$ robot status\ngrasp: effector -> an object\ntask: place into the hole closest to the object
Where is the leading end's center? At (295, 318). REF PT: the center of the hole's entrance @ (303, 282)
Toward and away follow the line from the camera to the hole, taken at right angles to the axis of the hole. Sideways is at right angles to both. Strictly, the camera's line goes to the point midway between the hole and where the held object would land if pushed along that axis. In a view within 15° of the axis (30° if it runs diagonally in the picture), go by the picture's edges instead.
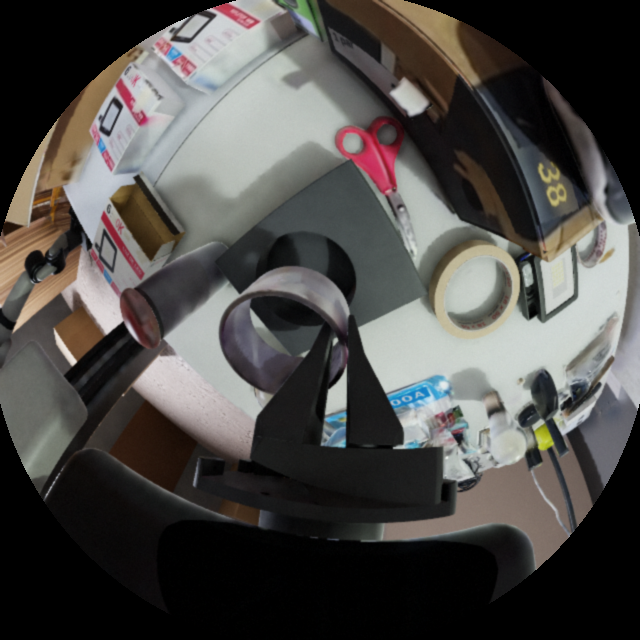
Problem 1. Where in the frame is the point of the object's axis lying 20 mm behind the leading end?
(288, 332)

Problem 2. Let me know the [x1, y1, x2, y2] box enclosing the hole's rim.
[255, 231, 356, 326]

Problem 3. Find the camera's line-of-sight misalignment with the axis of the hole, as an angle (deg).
25°

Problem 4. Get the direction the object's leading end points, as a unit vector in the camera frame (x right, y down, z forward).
[0.13, -0.49, 0.86]

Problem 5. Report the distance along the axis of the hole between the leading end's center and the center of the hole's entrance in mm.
22.3 mm

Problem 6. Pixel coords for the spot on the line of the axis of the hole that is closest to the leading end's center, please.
(297, 294)

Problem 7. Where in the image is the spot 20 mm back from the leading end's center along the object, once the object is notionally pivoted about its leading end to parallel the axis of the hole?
(288, 333)

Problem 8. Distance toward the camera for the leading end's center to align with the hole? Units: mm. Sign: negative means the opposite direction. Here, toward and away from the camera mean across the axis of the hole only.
+18.3

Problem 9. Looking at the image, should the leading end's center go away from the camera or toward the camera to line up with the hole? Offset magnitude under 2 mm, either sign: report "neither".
Toward
